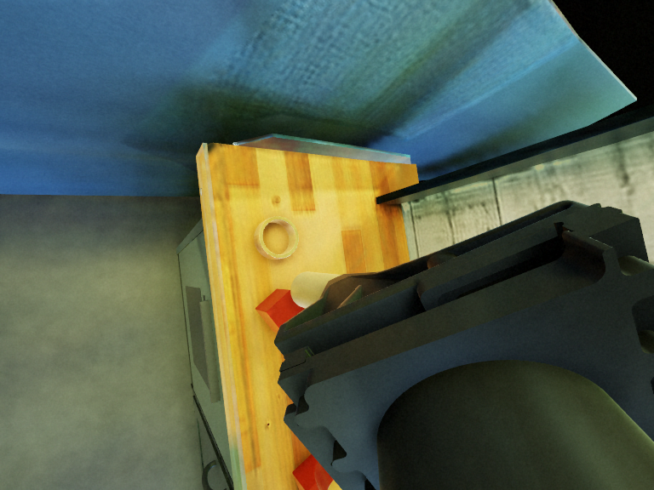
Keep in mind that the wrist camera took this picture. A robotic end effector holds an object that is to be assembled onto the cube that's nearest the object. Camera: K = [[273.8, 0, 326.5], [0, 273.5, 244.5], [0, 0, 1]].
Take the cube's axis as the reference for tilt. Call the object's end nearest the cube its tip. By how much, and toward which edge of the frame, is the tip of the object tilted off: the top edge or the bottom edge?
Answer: 4° toward the top edge
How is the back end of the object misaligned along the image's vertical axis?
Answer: Tilted down
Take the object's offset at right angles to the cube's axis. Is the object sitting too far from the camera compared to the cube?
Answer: Yes
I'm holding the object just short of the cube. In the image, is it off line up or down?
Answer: up
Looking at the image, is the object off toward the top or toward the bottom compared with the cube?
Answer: It's off toward the top of the image.
